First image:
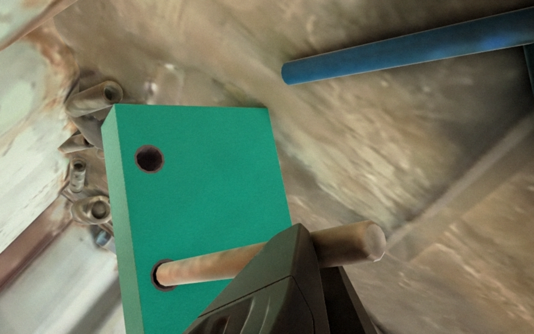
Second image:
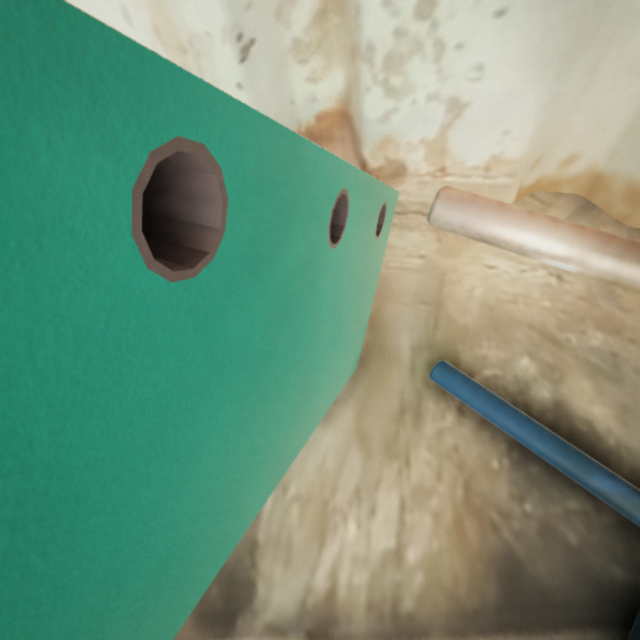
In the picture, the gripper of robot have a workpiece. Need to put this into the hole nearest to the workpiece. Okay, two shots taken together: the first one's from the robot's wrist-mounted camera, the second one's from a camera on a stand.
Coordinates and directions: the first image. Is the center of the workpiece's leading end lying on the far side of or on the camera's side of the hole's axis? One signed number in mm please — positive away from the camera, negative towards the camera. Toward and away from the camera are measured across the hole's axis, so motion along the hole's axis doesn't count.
-8.0
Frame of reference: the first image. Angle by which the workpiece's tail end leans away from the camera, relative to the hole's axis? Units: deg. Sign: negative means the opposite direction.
7
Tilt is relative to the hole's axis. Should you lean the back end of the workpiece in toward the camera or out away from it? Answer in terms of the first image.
toward
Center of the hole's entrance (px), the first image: [166, 275]
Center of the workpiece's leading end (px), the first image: [165, 274]
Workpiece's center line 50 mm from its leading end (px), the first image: [226, 264]
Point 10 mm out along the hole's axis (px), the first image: [173, 273]
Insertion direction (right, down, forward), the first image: [-0.52, 0.27, 0.81]
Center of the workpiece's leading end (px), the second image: [433, 204]
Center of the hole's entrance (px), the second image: [339, 219]
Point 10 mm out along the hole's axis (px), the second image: [375, 226]
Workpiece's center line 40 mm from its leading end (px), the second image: [610, 259]
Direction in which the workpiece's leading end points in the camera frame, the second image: [-0.89, -0.38, 0.25]
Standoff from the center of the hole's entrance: 22.8 mm
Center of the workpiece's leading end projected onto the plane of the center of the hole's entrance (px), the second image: [345, 188]
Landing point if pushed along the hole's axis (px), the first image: [150, 277]
